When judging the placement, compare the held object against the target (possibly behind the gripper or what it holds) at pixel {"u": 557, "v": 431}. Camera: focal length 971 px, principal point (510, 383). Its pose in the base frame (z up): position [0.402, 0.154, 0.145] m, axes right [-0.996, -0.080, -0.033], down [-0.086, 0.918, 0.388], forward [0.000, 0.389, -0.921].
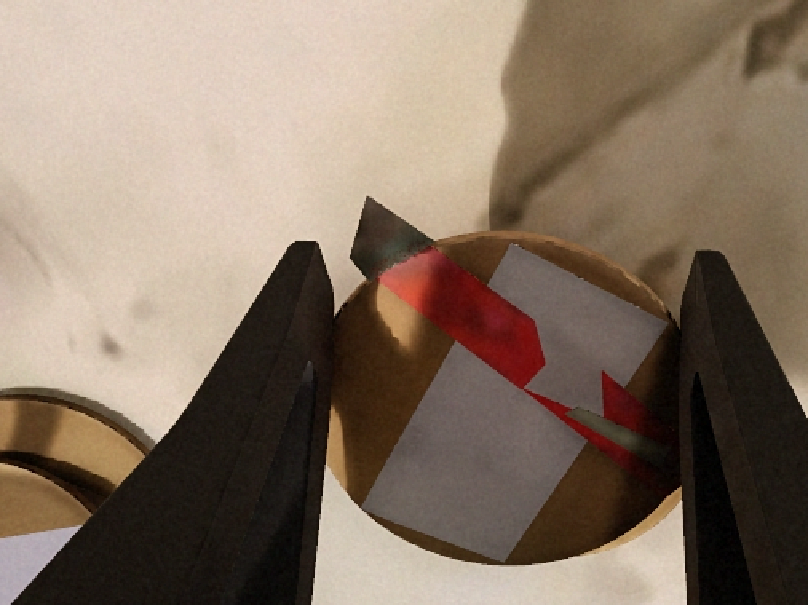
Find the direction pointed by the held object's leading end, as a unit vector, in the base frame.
[0.01, -0.14, -0.99]
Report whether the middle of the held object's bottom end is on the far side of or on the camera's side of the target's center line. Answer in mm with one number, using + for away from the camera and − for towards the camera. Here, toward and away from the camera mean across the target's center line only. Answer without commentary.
-19.5
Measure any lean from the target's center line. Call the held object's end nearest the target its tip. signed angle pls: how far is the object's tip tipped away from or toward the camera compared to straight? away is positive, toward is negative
-8°
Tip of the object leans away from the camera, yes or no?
No
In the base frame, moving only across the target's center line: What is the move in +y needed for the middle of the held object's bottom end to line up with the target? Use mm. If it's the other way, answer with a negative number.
+18.9
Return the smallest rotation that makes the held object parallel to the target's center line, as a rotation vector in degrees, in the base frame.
[8, 1, 0]
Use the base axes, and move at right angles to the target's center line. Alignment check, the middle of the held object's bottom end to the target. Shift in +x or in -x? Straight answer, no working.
-x
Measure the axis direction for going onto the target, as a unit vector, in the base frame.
[0.00, 0.00, -1.00]
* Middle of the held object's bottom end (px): (504, 411)
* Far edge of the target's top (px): (552, 559)
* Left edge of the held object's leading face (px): (313, 406)
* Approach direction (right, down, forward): [0.03, -0.39, 0.92]
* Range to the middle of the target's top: 18.0 cm
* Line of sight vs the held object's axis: 32 deg
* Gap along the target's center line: 34.6 mm
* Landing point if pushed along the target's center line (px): (512, 330)
